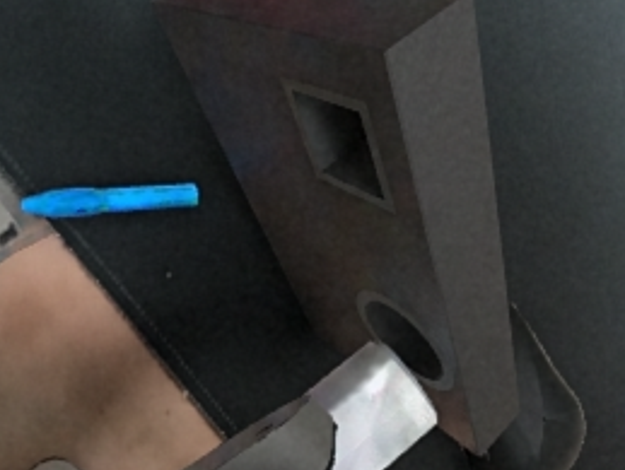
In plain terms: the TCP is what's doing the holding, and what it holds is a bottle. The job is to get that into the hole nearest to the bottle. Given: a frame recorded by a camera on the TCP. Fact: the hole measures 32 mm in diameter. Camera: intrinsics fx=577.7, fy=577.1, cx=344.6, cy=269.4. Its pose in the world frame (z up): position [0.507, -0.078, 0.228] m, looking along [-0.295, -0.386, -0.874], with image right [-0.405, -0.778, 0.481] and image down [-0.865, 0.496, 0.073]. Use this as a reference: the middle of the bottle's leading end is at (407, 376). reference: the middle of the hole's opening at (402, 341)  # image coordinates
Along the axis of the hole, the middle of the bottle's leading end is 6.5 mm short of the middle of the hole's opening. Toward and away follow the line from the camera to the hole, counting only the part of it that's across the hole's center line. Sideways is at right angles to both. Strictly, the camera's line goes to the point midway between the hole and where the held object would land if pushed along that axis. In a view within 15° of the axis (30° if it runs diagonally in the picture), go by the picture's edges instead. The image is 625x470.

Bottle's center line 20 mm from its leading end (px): (355, 419)
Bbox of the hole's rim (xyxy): [364, 300, 443, 380]
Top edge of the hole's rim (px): (365, 303)
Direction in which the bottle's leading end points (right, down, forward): [0.78, -0.60, 0.18]
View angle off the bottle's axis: 81 deg
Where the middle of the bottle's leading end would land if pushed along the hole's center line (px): (422, 361)
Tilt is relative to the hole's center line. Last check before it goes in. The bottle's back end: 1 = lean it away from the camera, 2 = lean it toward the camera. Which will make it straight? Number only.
2
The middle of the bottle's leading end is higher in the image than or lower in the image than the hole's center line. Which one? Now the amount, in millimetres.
Lower, 8.5 mm
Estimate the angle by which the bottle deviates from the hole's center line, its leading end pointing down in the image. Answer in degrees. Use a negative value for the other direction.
5
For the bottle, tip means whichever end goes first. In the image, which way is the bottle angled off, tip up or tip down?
Tip down
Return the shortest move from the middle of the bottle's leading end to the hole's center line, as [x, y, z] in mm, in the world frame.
[7.3, 1.1, -4.3]
